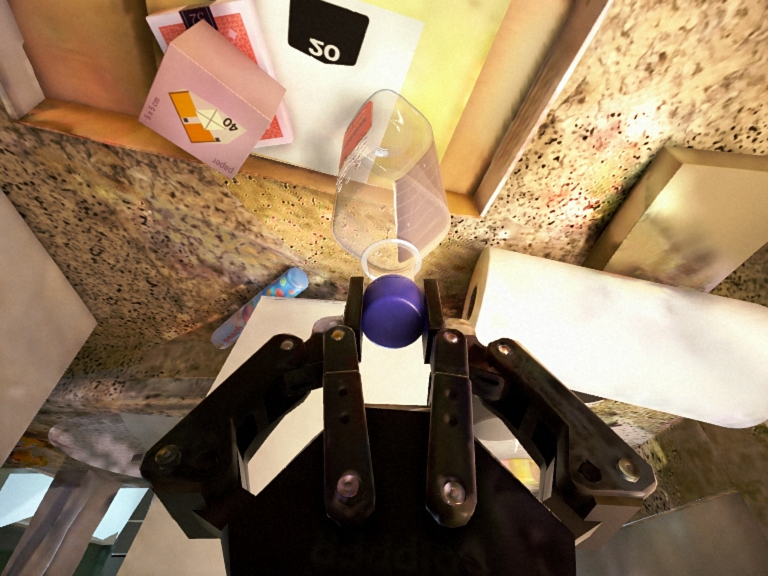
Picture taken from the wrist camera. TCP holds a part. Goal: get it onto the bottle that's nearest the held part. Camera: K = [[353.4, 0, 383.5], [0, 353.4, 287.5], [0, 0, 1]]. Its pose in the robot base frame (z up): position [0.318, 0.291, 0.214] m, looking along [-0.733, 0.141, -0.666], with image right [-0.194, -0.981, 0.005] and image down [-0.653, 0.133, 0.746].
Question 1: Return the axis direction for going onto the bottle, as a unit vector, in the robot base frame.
[0.00, 0.00, -1.00]
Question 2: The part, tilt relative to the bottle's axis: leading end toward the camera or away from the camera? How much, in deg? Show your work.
Leading end at (392, 299)
20 mm back along its center line: (393, 322)
If it were straight, that would be at (393, 333)
The difference has a component of 8.5 px toward the camera
At about 1.29 px/mm, that's 8.5 / 1.29 = 6.6 mm
Its rear end leans asin(6.6 / 20) = 19° that way, so its leading end points away from the camera
Answer: Away, 19 degrees
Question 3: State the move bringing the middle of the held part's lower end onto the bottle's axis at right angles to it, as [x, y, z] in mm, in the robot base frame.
[-0.8, 0.4, 0.0]
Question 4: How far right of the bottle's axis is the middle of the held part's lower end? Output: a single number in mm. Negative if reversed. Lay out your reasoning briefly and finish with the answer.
Leading end at (392, 299), bottle at (391, 288)
Gap along the axis ≈ 8.3 mm
Pushed straight on, it lands at (392, 287)
Its miss has a component of 0.5 px right
Scale that way ≈ 1.97 px/mm
Offset = 0.5 / 1.97 = 0.3 mm
Answer: 0.3
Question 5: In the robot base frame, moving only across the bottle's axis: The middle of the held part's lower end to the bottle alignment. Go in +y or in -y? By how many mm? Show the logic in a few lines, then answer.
Move right ≈ -0.3 mm, along [-0.16, -0.99, 0.00]
Move away from the camera ≈ 0.8 mm, along [-0.99, 0.16, 0.00]
y: -0.3 × -0.99 + 0.8 × 0.16 = 0.4 mm
Answer: +y, 0.4 mm
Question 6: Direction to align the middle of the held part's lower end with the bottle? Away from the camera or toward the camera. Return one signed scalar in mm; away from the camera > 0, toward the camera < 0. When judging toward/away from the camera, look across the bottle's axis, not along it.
0.8
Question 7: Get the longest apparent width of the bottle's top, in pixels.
45 px
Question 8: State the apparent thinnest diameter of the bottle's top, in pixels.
30 px
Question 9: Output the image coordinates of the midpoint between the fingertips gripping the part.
(393, 292)
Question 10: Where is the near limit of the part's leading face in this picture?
(392, 273)
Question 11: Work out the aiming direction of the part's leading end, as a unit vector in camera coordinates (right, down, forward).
[0.01, -0.49, 0.87]
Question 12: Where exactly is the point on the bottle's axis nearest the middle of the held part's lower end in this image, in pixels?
(392, 300)
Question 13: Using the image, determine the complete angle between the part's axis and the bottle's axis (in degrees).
19 degrees
